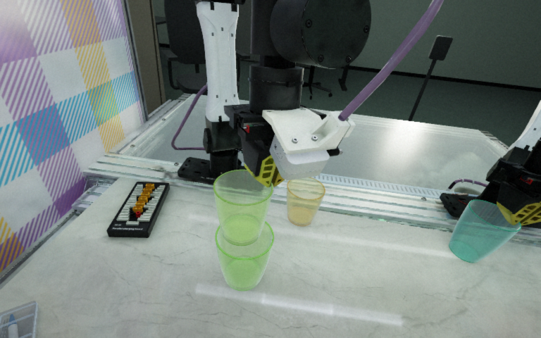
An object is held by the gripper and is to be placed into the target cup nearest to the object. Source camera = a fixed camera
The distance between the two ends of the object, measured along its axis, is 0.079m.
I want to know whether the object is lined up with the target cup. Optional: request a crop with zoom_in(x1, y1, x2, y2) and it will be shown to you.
zoom_in(190, 170, 310, 290)
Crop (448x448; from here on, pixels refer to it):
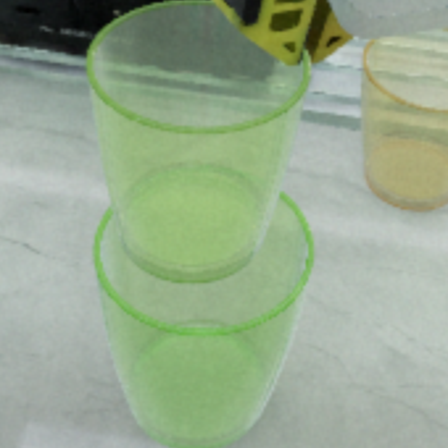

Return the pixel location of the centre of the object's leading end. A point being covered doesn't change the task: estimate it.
[192, 229]

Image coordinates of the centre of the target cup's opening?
[205, 241]

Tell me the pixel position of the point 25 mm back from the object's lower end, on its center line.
[194, 180]

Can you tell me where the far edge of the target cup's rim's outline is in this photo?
[208, 169]

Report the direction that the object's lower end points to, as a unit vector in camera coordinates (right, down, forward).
[-0.09, 0.84, 0.53]

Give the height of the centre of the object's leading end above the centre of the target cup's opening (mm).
9 mm

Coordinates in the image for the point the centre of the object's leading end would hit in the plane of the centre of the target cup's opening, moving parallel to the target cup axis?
[191, 245]

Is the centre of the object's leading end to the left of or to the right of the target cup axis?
Left

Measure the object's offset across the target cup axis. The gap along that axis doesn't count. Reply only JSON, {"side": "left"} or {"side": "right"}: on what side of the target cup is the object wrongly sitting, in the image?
{"side": "left"}

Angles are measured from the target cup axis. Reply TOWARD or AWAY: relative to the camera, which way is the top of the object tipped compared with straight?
AWAY

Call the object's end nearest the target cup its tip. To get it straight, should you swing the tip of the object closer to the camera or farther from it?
farther

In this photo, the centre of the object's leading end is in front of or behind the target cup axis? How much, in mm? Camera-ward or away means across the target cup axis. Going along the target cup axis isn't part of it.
In front, 2 mm

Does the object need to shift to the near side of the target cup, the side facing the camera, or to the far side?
far
